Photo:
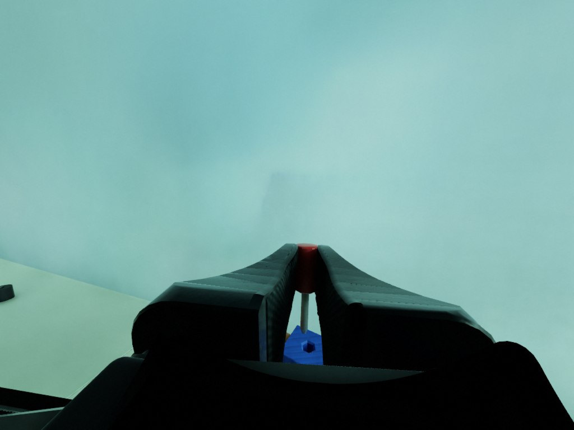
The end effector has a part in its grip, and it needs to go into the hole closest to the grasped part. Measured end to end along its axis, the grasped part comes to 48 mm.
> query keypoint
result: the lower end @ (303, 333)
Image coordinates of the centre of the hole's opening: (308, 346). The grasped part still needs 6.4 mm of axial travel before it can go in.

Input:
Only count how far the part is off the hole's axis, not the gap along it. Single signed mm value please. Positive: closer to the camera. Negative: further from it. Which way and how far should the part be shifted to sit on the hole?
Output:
1.6
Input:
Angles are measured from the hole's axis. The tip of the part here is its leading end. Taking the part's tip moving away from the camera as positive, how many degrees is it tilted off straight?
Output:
-9°
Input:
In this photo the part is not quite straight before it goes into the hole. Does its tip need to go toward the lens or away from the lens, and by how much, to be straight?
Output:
Away from the lens, 9°
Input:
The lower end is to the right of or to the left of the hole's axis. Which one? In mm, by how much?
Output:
left, 2.8 mm
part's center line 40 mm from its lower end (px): (306, 259)
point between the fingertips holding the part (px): (306, 260)
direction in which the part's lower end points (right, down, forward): [-0.04, 1.00, 0.01]
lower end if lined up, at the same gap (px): (308, 336)
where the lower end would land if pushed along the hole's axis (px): (303, 343)
